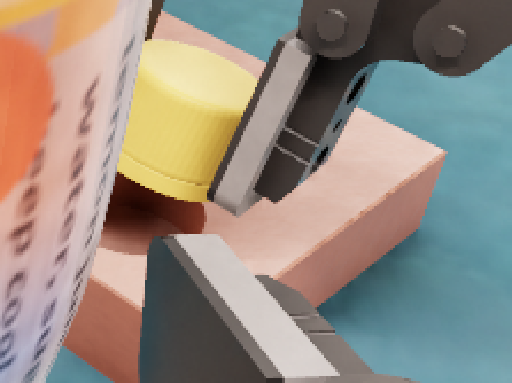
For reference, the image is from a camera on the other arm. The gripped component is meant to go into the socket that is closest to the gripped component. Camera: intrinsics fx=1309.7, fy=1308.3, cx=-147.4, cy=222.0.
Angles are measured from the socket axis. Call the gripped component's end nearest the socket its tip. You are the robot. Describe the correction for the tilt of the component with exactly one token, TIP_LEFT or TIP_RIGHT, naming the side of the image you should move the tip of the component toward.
TIP_RIGHT
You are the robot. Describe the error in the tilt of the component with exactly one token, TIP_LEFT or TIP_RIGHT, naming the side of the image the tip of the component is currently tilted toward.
TIP_LEFT
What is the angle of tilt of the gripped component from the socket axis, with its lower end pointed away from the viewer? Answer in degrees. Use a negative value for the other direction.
-10
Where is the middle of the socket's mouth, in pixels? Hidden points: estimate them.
[130, 207]
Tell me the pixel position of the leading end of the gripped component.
[163, 159]
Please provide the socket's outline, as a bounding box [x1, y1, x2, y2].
[57, 163, 205, 255]
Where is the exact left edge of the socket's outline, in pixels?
[57, 193]
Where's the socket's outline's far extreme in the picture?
[139, 165]
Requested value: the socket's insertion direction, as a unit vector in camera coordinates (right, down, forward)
[-0.02, 0.77, 0.64]
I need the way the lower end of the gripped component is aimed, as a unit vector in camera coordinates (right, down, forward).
[-0.27, 0.81, 0.52]
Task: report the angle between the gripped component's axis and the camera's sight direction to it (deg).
66°
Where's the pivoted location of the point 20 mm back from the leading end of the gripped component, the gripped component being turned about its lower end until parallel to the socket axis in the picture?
[180, 77]
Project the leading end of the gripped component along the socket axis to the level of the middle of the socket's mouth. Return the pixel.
[151, 218]
